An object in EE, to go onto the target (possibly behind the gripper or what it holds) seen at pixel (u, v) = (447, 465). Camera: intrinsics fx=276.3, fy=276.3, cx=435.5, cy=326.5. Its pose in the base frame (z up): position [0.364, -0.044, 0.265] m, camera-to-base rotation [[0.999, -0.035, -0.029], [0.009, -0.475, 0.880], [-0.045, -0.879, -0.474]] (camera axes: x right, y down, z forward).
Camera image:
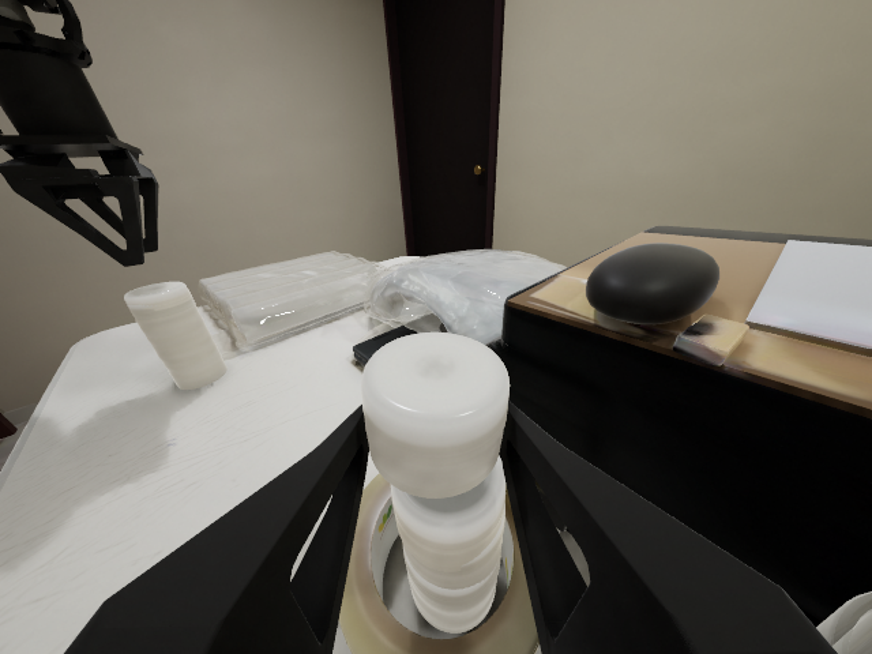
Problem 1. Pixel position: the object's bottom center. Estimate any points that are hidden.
(434, 432)

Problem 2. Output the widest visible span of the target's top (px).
110 px

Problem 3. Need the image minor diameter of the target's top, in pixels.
101 px

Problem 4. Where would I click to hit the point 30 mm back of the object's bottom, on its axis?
(435, 375)

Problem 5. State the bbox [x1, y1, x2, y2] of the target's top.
[392, 423, 502, 525]

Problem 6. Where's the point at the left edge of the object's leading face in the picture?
(369, 433)

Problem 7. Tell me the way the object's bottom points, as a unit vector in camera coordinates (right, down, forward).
[-0.01, 0.87, 0.49]

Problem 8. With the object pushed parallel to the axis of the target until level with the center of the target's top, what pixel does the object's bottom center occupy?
(437, 466)

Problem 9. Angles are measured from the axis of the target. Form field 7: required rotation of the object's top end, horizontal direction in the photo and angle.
Left, 3°

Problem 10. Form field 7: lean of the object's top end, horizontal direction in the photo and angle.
Right, 3°

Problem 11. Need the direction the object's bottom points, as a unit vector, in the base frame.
[-0.06, 0.02, -1.00]

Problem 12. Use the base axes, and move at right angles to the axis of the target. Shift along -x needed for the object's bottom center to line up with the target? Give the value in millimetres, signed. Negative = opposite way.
-5

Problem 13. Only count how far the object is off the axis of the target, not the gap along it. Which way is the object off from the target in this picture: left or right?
left

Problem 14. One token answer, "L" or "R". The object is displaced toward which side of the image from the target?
L
